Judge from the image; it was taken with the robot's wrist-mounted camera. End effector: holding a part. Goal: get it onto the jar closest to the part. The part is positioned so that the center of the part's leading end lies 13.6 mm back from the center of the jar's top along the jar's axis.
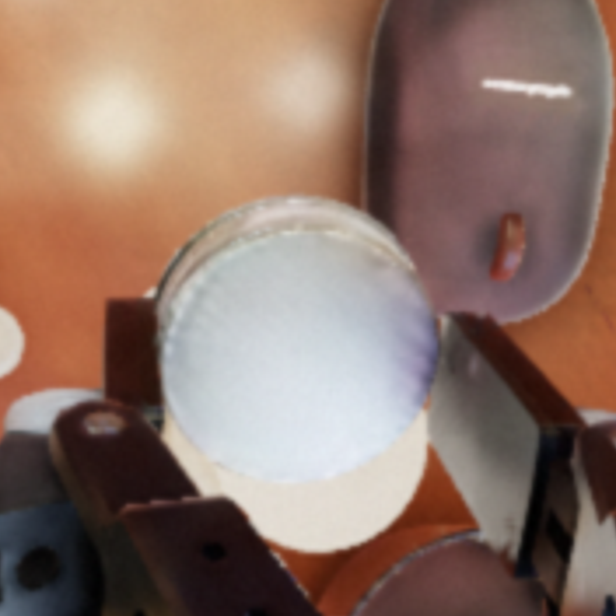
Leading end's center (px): [285, 327]
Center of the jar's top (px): [320, 438]
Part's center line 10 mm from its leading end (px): [297, 356]
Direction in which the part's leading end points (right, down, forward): [-0.02, -0.31, 0.95]
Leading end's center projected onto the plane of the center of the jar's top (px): [266, 318]
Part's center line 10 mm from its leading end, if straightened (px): [302, 334]
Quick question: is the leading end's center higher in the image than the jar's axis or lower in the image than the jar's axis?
Higher
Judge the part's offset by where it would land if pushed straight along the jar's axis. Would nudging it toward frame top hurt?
Yes
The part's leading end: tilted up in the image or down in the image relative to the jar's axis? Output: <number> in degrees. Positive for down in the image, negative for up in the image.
-19
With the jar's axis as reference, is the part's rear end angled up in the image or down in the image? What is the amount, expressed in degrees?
Down, 19 deg
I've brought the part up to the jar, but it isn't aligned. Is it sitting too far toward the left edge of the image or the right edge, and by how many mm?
The left edge, 9.3 mm
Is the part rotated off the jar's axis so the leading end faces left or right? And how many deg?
Right, 3 deg
